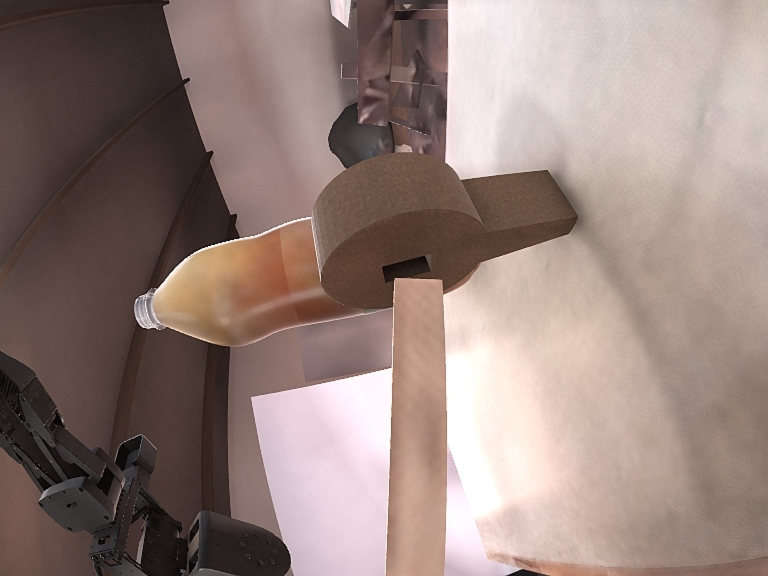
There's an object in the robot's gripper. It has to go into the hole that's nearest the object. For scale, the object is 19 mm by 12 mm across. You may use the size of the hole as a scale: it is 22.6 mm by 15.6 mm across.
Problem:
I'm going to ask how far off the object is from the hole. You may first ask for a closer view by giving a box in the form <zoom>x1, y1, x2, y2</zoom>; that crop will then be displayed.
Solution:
<zoom>280, 220, 590, 530</zoom>
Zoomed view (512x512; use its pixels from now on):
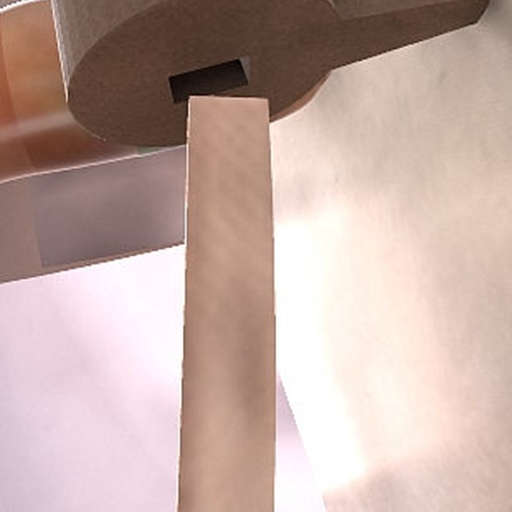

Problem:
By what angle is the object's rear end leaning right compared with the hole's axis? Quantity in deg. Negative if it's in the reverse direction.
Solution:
-15

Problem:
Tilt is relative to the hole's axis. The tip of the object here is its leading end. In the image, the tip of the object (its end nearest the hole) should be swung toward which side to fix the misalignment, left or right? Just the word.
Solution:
left

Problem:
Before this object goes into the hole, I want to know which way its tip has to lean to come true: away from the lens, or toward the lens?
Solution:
Toward the lens

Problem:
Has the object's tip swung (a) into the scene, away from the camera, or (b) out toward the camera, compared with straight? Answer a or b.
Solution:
a

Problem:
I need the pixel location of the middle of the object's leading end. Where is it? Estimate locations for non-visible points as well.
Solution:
(226, 109)

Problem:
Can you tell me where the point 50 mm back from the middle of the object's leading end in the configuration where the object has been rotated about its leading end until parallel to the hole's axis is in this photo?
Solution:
(287, 303)

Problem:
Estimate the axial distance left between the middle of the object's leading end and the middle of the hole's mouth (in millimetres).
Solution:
15 mm

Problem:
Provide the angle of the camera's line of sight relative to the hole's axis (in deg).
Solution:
61°

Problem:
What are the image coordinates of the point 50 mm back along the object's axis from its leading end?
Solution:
(227, 311)

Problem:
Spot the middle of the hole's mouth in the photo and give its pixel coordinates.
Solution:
(210, 80)

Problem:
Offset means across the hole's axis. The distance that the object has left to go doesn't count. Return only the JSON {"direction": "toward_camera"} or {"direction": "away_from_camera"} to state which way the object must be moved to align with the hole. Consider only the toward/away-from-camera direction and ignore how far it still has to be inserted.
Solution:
{"direction": "away_from_camera"}

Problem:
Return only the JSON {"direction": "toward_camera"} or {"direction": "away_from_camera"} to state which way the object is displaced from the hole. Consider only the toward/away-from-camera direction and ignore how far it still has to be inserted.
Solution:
{"direction": "toward_camera"}

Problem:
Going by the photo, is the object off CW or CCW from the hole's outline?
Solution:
It's off 7° CW.

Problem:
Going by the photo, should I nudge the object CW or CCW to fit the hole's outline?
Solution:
Nudge it 7° CCW.

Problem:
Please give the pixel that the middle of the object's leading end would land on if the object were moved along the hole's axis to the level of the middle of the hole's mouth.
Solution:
(210, 59)

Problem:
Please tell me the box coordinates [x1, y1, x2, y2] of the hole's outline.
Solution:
[168, 55, 249, 104]

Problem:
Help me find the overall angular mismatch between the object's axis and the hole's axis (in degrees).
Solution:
15°
